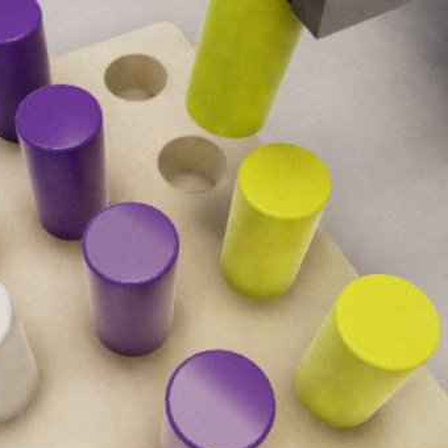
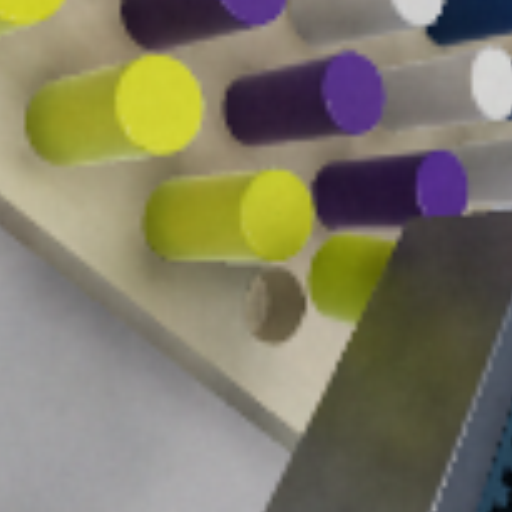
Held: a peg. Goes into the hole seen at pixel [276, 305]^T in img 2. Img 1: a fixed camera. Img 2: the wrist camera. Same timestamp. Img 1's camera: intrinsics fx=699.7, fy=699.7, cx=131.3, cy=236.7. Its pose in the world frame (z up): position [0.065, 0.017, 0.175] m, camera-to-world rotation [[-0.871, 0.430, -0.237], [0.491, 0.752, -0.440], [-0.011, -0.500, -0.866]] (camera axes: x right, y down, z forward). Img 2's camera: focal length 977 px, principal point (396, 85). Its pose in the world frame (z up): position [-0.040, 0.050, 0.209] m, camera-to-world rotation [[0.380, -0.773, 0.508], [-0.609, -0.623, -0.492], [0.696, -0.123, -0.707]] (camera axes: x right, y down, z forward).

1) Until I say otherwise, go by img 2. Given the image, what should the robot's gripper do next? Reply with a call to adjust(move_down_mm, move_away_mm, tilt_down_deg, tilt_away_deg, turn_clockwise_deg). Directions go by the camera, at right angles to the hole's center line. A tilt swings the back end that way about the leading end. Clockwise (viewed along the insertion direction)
adjust(5.4, 7.7, -7, 4, 0)
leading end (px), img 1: (226, 107)
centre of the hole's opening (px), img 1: (192, 162)
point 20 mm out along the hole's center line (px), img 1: (198, 97)
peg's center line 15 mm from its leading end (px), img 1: (249, 36)
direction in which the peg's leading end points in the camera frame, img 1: [-0.11, 0.55, 0.83]
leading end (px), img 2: (342, 276)
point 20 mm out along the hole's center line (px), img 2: (346, 310)
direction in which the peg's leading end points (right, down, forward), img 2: [-0.64, 0.02, 0.77]
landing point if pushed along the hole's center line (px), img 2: (244, 274)
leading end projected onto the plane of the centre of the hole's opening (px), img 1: (212, 197)
